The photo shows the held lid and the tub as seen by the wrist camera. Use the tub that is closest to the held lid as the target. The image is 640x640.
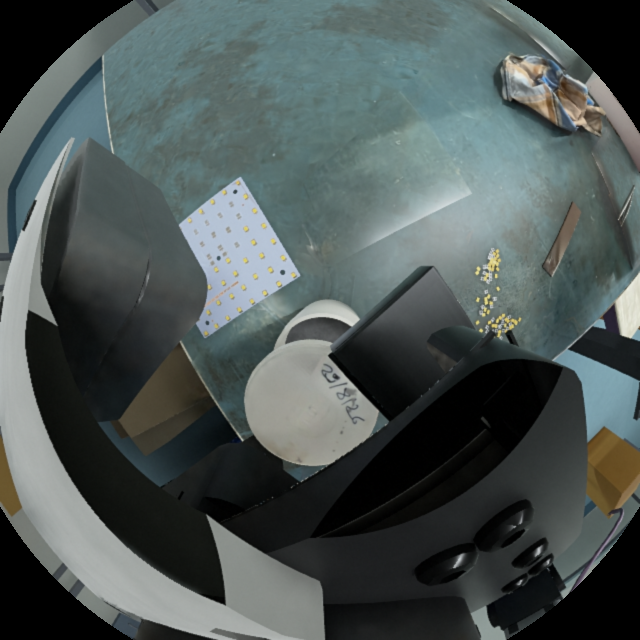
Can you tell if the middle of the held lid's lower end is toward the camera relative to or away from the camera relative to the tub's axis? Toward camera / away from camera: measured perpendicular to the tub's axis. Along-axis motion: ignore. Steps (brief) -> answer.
Leading end at (312, 400), tub at (322, 364)
Gap along the axis ≈ 11.6 mm
Pushed straight on, it lands at (314, 390)
Its miss has a component of 27.5 px away from the camera
Scale that way ≈ 1.73 px/mm
Offset = 27.5 / 1.73 = 15.9 mm
Final answer: Away
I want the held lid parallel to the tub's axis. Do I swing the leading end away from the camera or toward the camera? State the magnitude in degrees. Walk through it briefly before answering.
Leading end at (312, 400)
10 mm back along its center line: (310, 409)
If it were straight, that would be at (309, 410)
The difference has a component of 1.1 px toward the camera
At about 1.83 px/mm, that's 1.1 / 1.83 = 0.6 mm
Its rear end leans asin(0.6 / 10) = 3° that way, so its leading end points away from the camera
Final answer: 3° toward
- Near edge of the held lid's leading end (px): (324, 340)
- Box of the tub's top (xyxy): [272, 313, 374, 408]
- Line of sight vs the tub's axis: 20°
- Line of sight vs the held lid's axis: 25°
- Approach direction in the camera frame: [0.07, -0.17, 0.98]
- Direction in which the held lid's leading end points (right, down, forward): [0.03, -0.12, 0.99]
